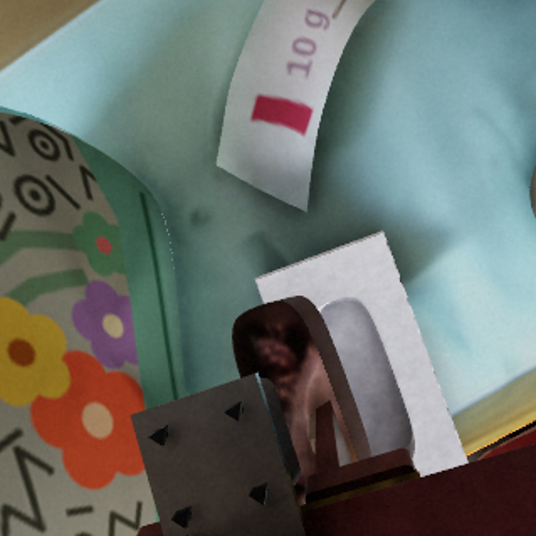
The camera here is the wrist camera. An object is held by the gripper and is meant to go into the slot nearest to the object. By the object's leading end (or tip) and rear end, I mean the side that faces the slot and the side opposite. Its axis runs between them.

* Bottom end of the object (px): [315, 395]
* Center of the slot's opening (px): [363, 383]
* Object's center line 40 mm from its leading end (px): [297, 424]
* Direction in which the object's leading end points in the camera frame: [0.15, -0.02, 0.99]

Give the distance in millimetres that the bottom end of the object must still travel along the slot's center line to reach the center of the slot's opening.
Hard to tell from nearly end-on: about 19 to 45 mm. A look from the side would settle it.
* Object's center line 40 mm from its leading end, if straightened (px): [300, 420]
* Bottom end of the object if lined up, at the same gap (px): [361, 400]
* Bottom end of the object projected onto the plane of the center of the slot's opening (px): [324, 378]

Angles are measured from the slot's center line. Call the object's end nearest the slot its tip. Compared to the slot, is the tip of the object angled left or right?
Right.

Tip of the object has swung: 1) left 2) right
2

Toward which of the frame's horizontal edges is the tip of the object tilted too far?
Toward the top edge

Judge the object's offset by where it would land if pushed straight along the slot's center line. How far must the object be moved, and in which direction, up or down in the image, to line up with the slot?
1.9 mm down

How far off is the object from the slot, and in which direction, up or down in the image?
1.9 mm up
